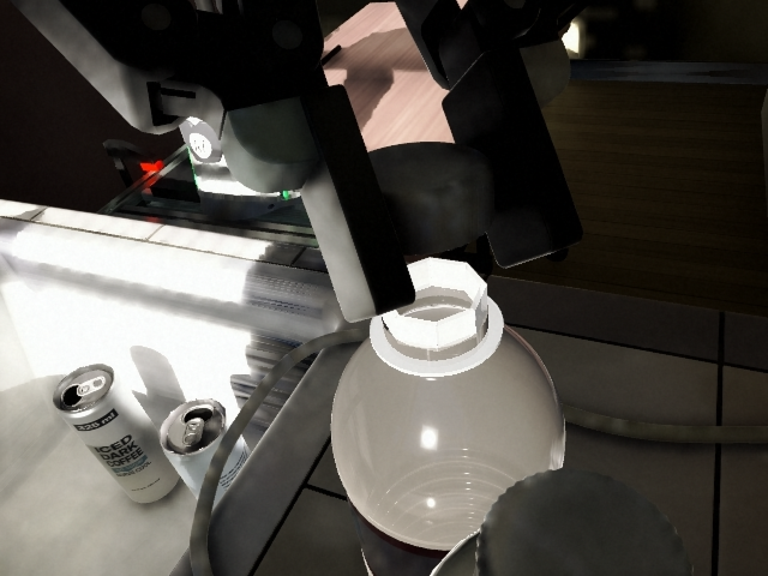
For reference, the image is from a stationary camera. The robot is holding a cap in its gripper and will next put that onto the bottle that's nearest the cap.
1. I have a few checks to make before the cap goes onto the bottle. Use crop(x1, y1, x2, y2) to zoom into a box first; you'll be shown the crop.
crop(260, 110, 580, 430)
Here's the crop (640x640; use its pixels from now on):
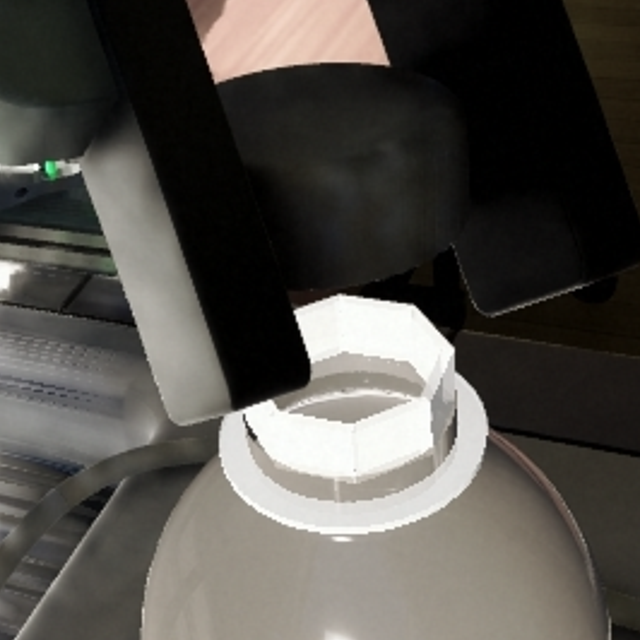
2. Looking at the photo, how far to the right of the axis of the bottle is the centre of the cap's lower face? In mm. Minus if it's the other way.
-1.4
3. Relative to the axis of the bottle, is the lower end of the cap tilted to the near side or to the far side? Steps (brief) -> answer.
If it were straight, the cap would be seen about 57° from end-on
It's seen about 64° from end-on
Its back end leans 64 - 57 = 7° to the far side, so its lower end points to the near side
Answer: Near side
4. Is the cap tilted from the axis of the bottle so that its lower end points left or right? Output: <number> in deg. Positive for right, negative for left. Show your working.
Lower end at (316, 219)
10 mm back along its center line: (308, 124)
If it were straight, that would be at (306, 129)
The difference has a component of 2.6 px right
At about 10.65 px/mm, that's 2.6 / 10.65 = 0.2 mm
Its back end leans asin(0.2 / 10) = 1° that way, so its lower end points left
Answer: -1
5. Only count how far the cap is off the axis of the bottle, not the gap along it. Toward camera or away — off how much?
5.8 mm toward the camera.
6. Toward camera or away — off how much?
5.8 mm toward the camera.
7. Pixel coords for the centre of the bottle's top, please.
(344, 358)
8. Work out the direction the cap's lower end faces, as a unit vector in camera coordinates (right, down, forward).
[0.10, 0.85, 0.52]
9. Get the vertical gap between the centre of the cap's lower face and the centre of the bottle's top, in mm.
22.7 mm
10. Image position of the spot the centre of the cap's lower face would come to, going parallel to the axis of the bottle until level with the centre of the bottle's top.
(335, 393)
